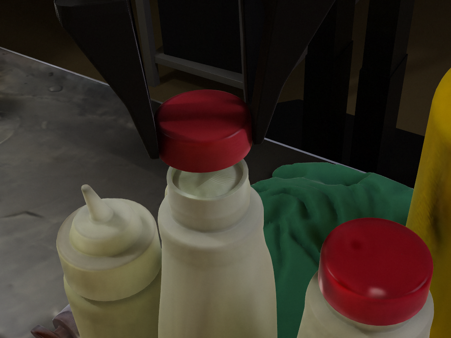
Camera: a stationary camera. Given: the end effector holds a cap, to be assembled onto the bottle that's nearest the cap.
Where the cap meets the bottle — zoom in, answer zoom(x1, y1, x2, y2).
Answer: zoom(150, 80, 310, 240)
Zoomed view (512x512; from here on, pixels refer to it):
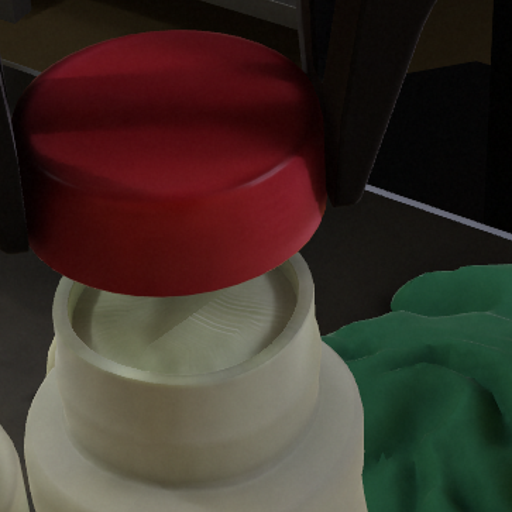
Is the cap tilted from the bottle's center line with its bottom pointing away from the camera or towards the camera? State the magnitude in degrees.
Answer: towards, 2.0°
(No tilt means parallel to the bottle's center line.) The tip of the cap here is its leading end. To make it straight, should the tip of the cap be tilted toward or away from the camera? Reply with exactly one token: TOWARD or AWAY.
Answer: AWAY
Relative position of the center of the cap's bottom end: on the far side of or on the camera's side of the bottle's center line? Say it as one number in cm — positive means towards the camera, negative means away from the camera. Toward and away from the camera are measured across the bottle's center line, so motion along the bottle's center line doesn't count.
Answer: -0.36
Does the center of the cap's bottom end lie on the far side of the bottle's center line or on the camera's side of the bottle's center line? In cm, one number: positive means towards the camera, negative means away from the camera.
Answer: -0.36
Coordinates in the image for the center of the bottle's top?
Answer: [178, 292]
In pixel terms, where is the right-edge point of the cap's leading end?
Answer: [326, 187]
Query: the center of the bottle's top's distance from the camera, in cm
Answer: 25.7 cm
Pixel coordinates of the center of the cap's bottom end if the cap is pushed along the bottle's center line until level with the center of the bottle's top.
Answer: [178, 274]
